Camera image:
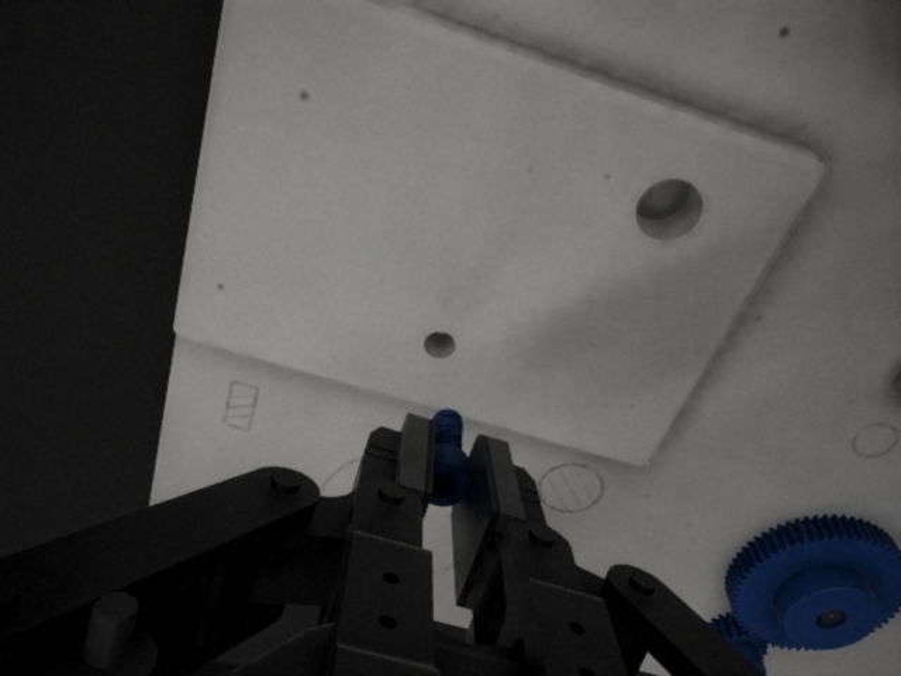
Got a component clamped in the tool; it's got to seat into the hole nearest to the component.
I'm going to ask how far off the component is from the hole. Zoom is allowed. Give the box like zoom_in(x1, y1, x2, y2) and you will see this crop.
zoom_in(290, 230, 590, 530)
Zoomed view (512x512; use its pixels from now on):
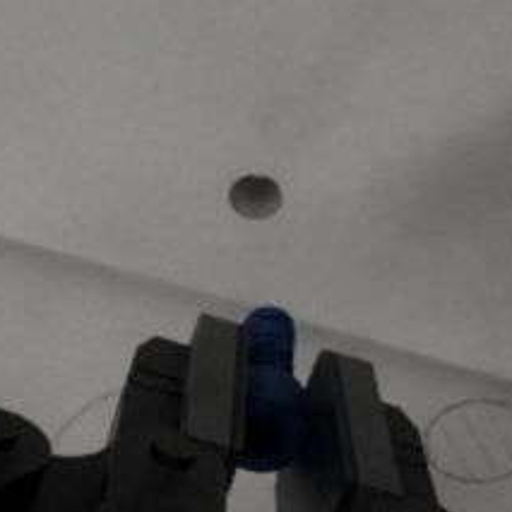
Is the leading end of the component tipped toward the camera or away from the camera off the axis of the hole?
away
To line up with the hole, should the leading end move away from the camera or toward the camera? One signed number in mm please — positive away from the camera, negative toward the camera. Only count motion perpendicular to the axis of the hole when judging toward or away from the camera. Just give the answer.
-3
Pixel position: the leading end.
(269, 328)
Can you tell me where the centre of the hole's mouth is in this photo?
(255, 198)
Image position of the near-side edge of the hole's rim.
(257, 175)
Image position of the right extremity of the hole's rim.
(282, 200)
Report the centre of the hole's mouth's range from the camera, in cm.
22.3 cm
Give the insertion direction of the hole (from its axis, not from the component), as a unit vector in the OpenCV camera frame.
[0.04, -0.53, 0.85]
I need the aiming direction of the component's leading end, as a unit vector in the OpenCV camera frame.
[0.04, -0.41, 0.91]
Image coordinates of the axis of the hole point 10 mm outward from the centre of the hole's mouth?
(252, 230)
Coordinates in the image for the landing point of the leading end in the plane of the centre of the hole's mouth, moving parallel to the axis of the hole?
(276, 216)
